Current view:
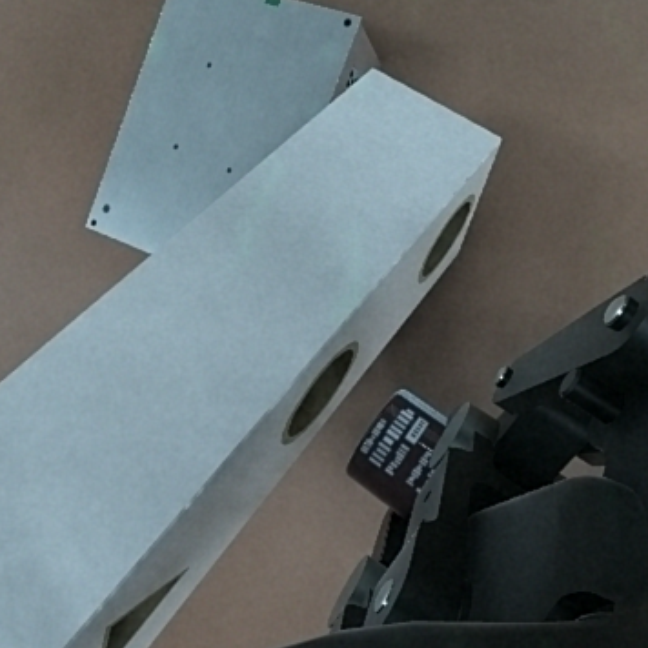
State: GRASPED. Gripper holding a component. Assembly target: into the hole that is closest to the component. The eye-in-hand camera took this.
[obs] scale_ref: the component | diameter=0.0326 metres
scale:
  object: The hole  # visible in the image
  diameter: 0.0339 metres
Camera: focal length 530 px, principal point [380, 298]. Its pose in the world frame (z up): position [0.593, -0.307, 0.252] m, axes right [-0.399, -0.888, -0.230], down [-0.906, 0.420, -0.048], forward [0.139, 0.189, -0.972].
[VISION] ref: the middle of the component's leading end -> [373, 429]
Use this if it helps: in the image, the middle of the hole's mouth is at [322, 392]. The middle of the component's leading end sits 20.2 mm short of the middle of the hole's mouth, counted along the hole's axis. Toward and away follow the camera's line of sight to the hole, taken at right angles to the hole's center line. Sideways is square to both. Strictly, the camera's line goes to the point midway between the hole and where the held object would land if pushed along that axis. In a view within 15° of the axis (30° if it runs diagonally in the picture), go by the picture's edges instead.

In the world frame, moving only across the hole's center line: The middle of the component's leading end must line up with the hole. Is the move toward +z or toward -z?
+z
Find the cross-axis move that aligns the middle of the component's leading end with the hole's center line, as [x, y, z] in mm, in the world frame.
[0.4, -0.7, 3.2]
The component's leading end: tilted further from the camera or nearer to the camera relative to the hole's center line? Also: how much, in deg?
1° further
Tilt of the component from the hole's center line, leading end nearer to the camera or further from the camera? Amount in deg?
1° further
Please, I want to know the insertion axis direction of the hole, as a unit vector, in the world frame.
[0.84, 0.54, 0.00]
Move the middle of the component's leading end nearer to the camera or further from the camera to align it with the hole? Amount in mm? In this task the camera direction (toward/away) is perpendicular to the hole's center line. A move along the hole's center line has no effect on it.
Unclear from this view: somewhere between 14.0 mm nearer and 1.0 mm nearer. I'd look again from closer, or from another side.
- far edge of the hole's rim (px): [330, 398]
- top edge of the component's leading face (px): [401, 388]
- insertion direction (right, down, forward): [-0.81, -0.54, 0.22]
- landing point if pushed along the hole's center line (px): [324, 393]
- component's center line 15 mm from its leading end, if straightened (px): [412, 457]
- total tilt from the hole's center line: 1°
